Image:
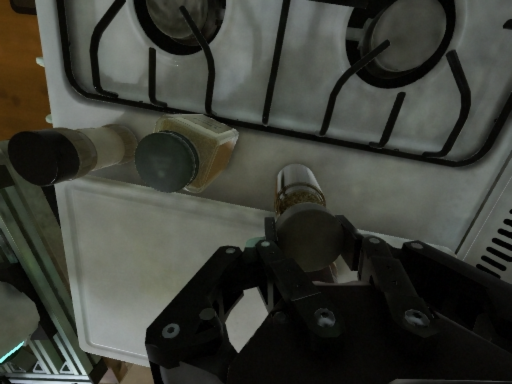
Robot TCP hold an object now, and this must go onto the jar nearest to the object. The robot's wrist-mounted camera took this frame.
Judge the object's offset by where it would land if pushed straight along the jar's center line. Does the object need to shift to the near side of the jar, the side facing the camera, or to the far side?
near
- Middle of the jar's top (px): (300, 212)
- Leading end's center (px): (305, 232)
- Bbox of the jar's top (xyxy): [275, 189, 326, 234]
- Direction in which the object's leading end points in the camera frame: [0.01, -0.28, 0.96]
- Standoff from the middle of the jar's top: 25 mm
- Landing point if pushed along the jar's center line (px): (302, 217)
